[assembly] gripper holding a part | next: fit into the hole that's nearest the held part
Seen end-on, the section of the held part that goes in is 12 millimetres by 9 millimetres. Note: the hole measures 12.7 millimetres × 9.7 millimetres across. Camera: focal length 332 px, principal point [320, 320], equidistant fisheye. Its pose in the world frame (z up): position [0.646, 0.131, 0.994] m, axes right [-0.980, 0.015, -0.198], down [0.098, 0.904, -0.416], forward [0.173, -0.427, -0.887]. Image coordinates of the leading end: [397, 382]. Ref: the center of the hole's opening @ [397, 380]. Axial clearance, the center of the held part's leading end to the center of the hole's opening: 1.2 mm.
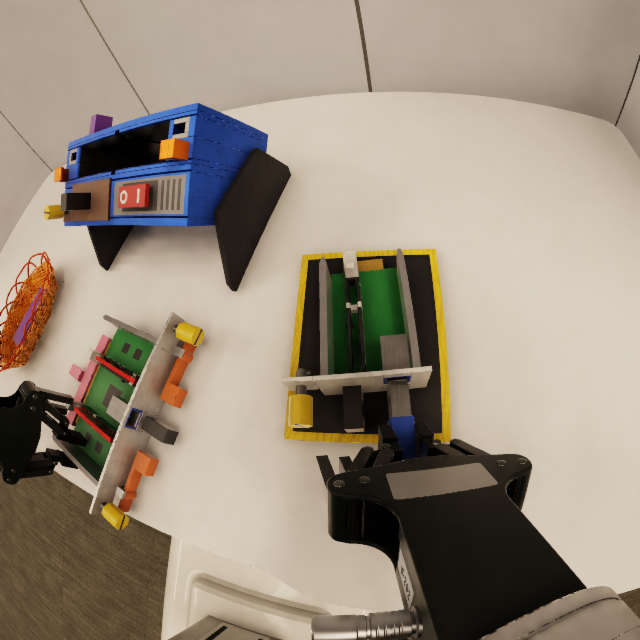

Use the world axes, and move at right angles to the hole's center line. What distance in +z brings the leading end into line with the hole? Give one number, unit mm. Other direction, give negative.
1.8
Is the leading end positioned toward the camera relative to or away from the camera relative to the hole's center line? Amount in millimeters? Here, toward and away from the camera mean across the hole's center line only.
Can't tell exactly from this view: probably between 6.0 mm toward and 4.0 mm away. A closer look or another angle would help.
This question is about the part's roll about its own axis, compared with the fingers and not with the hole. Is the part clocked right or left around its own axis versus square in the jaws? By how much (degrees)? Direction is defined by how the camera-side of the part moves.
Right, 2°
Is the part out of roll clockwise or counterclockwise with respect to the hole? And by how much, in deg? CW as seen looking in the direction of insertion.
Clockwise, 12°
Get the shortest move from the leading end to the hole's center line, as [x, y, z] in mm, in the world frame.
[-0.1, -0.1, 1.8]
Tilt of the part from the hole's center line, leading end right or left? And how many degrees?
0°
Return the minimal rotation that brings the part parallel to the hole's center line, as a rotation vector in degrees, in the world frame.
[-2, 0, 0]
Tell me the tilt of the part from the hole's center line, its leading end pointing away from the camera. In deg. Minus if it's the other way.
2
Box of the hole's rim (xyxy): [386, 376, 408, 383]
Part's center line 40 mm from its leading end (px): [402, 446]
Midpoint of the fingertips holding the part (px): [401, 436]
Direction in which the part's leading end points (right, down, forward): [-0.01, -0.87, 0.49]
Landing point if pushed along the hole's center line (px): [396, 380]
